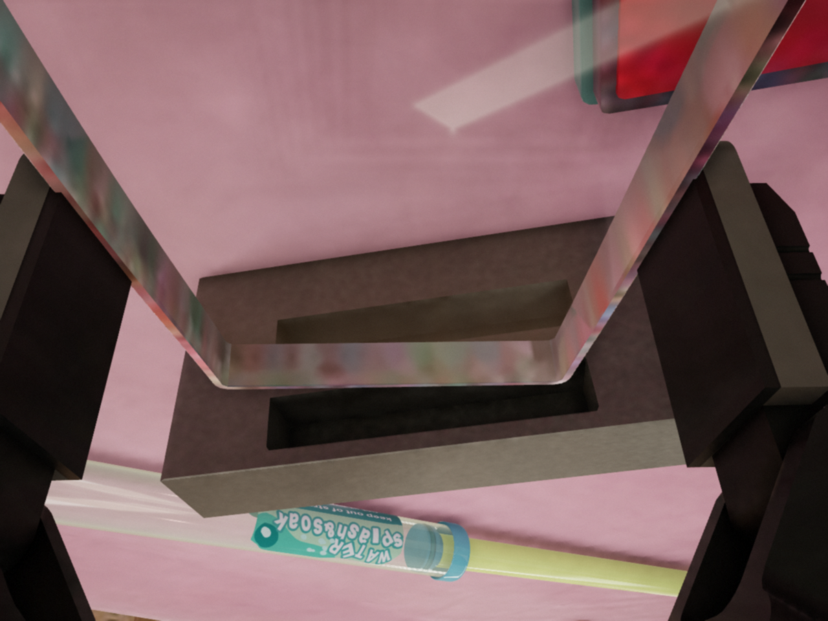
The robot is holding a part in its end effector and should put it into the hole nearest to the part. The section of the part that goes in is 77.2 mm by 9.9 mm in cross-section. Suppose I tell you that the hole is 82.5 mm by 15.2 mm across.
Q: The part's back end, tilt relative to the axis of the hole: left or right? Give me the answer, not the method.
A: Right
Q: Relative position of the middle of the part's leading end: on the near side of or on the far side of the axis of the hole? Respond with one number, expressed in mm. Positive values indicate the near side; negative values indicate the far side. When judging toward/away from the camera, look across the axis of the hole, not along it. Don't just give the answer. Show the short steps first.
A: Leading end at (392, 367), hole at (426, 403)
Gap along the axis ≈ 23.4 mm
Pushed straight in, it lands at (410, 416)
Its miss has a component of 7.2 px to the near side
Scale that way ≈ 3.52 px/mm
Offset = 7.2 / 3.52 = 2.0 mm
Final answer: 2.0
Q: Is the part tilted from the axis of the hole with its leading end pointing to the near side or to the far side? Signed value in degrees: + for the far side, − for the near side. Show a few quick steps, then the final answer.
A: If it were straight, the part would be seen about 34° from end-on
It's seen about 21° from end-on
Its back end leans 34 - 21 = 13° to the near side, so its leading end points to the far side
Final answer: 13
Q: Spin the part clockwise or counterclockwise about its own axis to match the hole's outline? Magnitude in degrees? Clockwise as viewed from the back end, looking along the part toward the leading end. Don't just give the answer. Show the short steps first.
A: Across its leading end, its midline runs from (219, 369) to (561, 364)
Matched to the hole, that would run from (219, 374) to (560, 359)
So it's rolled about 2° clockwise
Final answer: Counterclockwise, 2°
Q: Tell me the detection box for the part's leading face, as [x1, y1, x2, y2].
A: [217, 344, 564, 390]
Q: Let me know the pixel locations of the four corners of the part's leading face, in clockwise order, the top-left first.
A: (221, 348), (559, 344), (564, 385), (217, 390)
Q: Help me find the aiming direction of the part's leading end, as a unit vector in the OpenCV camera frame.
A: [-0.04, 0.44, 0.90]
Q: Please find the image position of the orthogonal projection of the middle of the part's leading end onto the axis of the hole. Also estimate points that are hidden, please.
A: (410, 353)
